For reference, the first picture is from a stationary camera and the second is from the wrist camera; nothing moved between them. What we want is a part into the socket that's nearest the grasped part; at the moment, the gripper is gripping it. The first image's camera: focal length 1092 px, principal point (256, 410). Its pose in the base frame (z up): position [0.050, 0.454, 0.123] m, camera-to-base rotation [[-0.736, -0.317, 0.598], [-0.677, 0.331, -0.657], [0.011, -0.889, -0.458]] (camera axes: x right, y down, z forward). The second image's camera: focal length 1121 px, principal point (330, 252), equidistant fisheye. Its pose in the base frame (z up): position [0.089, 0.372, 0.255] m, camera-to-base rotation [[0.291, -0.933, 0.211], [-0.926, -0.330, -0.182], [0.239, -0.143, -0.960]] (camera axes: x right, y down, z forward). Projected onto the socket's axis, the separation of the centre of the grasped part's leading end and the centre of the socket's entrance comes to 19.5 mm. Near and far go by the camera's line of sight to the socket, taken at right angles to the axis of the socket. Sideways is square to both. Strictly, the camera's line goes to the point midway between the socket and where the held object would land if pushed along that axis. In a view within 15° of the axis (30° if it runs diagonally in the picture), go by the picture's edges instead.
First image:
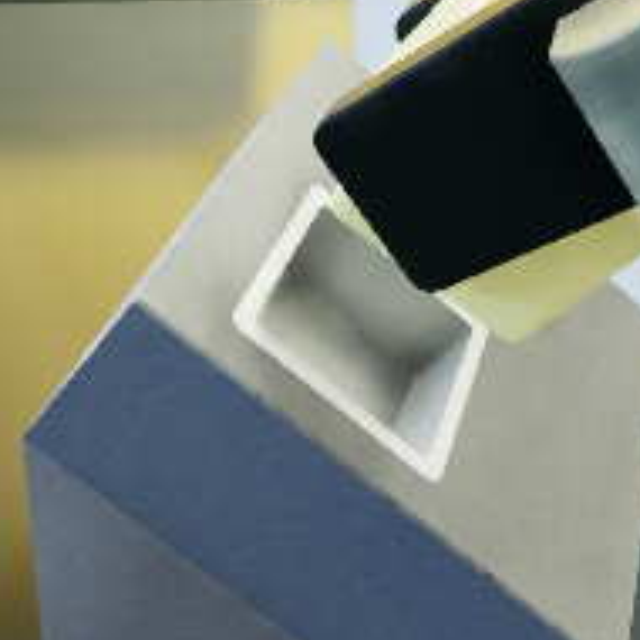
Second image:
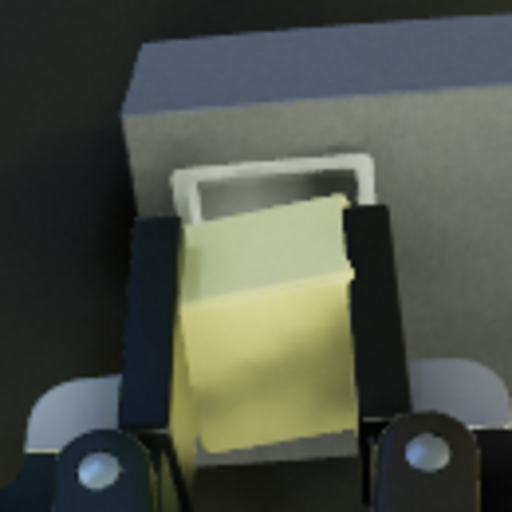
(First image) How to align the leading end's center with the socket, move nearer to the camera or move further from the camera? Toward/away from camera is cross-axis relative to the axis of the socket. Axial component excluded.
Further
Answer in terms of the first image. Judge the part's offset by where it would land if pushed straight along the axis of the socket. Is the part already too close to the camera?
Yes
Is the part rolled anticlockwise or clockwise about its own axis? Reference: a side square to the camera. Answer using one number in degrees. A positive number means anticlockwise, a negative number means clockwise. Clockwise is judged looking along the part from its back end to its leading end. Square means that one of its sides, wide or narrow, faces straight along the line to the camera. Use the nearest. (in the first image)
21
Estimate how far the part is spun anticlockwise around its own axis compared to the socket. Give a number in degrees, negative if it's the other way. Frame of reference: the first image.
8
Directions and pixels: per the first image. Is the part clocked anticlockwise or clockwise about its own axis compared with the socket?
Anticlockwise
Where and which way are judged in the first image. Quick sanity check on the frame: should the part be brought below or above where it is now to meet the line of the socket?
Below
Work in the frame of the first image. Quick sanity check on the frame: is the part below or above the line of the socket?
Above
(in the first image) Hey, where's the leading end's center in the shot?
(437, 209)
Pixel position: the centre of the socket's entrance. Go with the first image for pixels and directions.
(372, 324)
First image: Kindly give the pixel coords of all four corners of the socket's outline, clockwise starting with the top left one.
(323, 201), (474, 327), (427, 461), (252, 321)
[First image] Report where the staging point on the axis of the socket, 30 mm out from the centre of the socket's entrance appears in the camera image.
(534, 181)
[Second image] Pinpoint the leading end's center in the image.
(275, 282)
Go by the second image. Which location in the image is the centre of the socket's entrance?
(279, 246)
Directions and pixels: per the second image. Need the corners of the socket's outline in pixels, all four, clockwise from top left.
(186, 181), (358, 167), (367, 306), (207, 319)
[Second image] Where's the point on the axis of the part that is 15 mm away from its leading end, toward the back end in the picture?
(275, 341)
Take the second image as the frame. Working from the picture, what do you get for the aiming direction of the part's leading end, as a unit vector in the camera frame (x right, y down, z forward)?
[-0.04, -0.54, 0.84]
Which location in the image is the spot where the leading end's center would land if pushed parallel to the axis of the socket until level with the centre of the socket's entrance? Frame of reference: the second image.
(275, 219)
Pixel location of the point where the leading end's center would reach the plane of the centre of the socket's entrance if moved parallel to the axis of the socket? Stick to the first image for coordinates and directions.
(340, 300)
